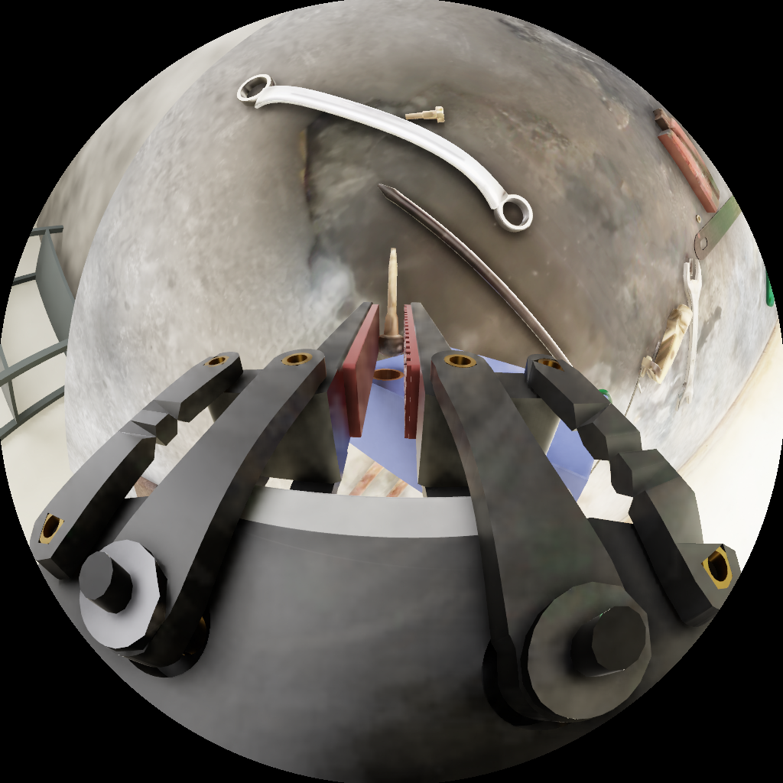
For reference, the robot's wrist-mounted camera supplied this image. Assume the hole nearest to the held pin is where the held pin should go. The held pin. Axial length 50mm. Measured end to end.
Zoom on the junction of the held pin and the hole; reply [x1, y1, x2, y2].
[280, 260, 450, 430]
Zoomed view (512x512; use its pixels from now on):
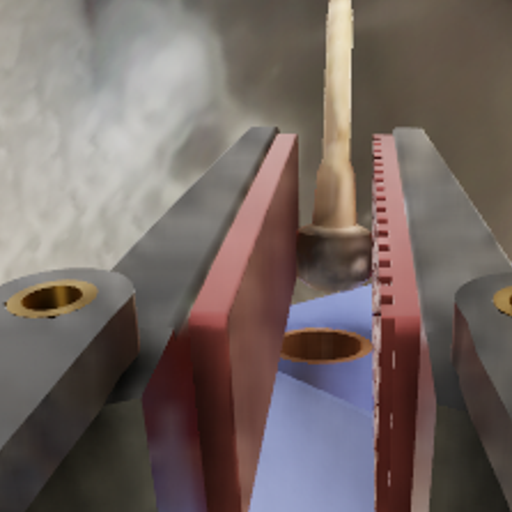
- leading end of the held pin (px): [333, 287]
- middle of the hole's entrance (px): [319, 345]
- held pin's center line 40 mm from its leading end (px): [339, 27]
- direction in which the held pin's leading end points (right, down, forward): [-0.03, 0.92, 0.40]
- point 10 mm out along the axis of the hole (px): [319, 283]
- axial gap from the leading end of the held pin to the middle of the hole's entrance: 8.6 mm
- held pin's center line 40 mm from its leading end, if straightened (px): [337, 27]
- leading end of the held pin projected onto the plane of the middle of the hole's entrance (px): [332, 339]
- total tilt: 1 degree
